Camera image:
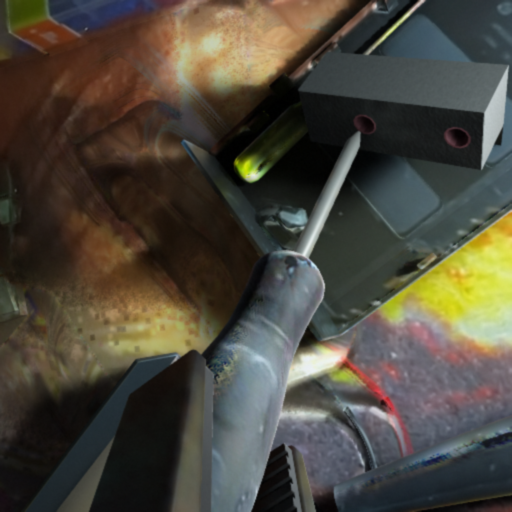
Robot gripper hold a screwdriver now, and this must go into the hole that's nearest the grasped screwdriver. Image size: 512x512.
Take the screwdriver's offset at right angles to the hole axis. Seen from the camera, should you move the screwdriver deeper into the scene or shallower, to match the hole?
Shallower

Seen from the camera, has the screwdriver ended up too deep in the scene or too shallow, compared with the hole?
Too deep

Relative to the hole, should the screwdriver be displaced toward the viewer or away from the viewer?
Toward the viewer

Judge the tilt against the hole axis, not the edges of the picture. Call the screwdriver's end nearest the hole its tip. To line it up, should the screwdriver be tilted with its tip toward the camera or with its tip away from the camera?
Tilt it 11.9° with its tip toward the camera.

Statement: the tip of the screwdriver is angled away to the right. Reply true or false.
false
